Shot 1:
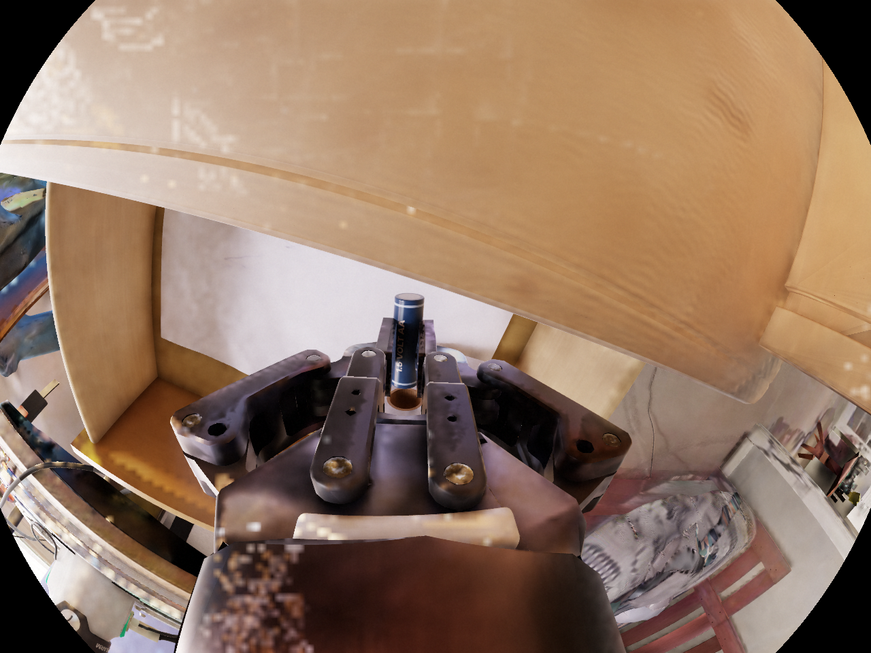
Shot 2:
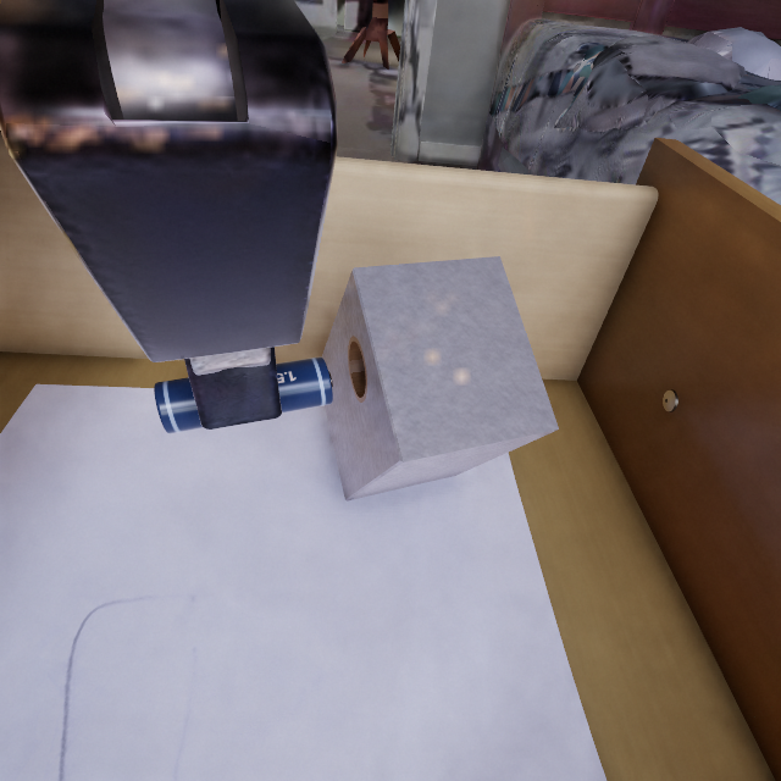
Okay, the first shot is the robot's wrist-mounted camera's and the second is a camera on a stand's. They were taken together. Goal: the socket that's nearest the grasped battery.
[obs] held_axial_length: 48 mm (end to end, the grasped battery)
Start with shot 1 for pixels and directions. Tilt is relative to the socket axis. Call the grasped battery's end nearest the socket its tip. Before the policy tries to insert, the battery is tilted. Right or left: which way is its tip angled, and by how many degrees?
Left, 2 degrees

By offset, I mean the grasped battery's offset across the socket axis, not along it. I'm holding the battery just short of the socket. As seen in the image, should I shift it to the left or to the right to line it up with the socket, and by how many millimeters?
To the right, 0.9 mm

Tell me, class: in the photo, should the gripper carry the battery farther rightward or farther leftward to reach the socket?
It should carry it farther rightward.

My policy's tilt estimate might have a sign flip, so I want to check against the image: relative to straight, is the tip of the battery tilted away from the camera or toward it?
The tip is tilted toward the camera.

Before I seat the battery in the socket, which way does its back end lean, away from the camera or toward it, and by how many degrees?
Away from the camera, by 4 degrees.

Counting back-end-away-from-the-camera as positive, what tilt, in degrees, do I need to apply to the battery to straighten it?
-4 degrees

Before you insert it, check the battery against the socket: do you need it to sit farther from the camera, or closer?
Closer

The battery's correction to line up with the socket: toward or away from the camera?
Toward
